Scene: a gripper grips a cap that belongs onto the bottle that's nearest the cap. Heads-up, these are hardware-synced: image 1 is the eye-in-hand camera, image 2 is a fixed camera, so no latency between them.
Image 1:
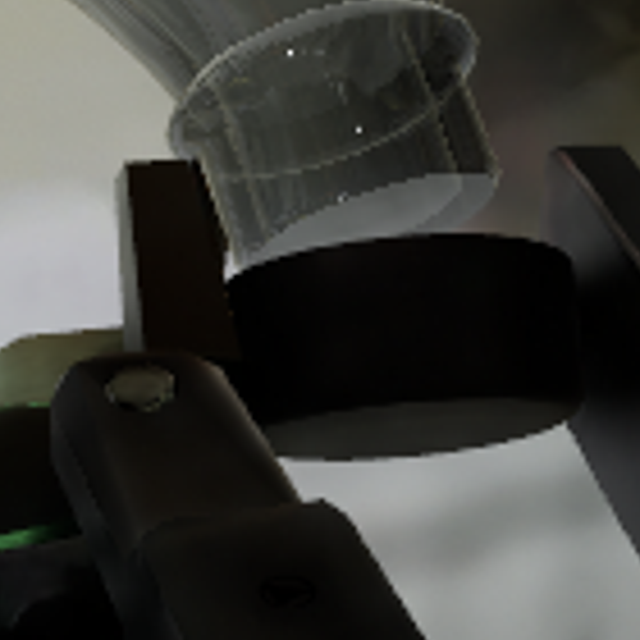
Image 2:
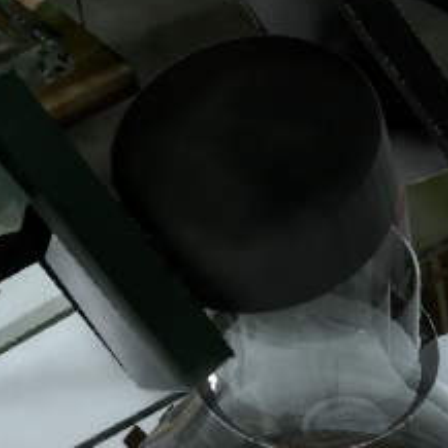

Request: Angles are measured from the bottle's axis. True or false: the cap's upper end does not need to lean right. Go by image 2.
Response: false
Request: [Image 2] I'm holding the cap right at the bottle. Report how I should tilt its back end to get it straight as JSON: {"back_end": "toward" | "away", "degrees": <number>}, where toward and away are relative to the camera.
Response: {"back_end": "away", "degrees": 11}
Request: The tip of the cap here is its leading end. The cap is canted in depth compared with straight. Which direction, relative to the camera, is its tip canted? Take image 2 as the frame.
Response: Away from the camera
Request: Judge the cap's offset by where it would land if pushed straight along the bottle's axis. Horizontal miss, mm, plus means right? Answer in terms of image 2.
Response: -4.2 mm
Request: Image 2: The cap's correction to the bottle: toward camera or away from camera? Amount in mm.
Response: Toward camera, 4.1 mm.
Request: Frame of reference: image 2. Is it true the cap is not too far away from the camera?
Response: No
